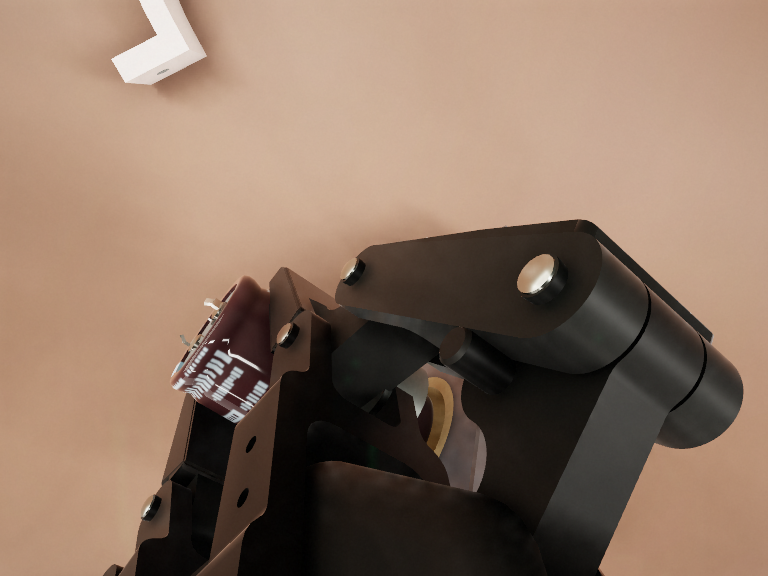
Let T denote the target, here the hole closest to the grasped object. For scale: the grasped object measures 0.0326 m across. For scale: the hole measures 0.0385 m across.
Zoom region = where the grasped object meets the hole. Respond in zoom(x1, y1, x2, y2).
zoom(40, 136, 480, 576)
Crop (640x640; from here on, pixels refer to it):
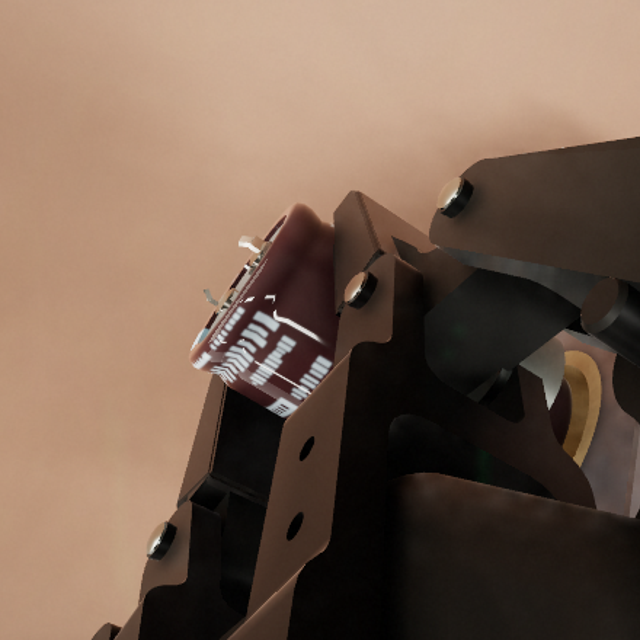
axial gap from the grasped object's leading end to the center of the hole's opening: 2.3 mm
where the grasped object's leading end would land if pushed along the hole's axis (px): (529, 455)

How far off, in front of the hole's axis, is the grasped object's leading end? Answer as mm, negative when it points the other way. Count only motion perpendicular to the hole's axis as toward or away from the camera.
3.3

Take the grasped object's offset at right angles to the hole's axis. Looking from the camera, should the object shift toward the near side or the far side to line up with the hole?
Far side
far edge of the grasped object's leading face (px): (491, 430)
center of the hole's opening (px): (522, 450)
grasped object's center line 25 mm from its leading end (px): (412, 383)

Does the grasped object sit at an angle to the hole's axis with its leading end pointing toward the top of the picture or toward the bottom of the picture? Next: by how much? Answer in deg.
1° up
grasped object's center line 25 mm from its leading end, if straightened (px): (414, 381)
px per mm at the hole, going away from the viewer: 2.3
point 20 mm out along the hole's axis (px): (440, 398)
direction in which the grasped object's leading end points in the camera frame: [0.78, 0.56, 0.28]
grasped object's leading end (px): (519, 449)
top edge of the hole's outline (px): (573, 365)
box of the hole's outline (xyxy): [461, 365, 589, 546]
